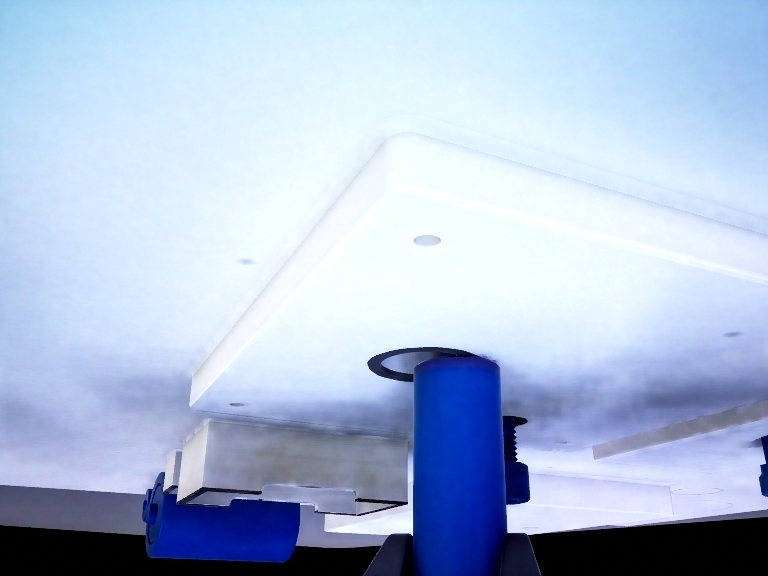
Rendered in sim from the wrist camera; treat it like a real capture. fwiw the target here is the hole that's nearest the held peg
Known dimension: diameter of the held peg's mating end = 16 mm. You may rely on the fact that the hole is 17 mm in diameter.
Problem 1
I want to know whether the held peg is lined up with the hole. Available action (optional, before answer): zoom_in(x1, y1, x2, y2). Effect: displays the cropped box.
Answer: zoom_in(290, 246, 620, 576)
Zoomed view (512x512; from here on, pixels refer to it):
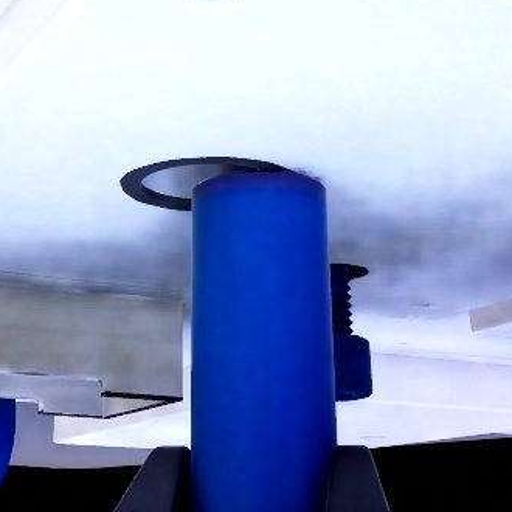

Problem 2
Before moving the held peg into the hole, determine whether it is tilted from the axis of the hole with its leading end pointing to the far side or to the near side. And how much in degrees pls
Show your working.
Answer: Leading end at [258, 188]
30 mm back along its center line: [265, 452]
If it were straight, that would be at [266, 452]
The difference has a component of 0.0 px to the far side
At about 0.79 px/mm, that's 0.0 / 0.79 = 0.0 mm
Its rear end leans asin(0.0 / 30) = 0° that way
Answer: 0 degrees

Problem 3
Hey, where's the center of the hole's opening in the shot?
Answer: [210, 186]

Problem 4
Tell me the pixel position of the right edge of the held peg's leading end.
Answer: [326, 188]

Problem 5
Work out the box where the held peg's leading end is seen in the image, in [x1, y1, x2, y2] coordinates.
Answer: [191, 167, 325, 207]

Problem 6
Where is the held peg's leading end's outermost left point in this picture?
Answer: [191, 189]

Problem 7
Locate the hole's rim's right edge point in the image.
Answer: [282, 185]

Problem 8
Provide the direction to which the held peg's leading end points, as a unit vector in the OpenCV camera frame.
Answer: [0.01, -0.92, 0.40]

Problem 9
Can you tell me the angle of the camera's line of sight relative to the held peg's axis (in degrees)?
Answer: 73

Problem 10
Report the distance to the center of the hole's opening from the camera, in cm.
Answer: 13.7 cm

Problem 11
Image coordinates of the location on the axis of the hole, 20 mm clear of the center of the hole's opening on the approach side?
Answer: [212, 356]

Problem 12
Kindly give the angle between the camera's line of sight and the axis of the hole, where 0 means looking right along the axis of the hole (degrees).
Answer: 73

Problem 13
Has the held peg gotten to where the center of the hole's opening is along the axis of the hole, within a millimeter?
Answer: Yes

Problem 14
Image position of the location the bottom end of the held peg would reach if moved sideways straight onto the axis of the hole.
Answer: [210, 189]

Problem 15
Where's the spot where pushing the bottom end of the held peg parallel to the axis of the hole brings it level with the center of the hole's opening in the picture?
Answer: [258, 185]
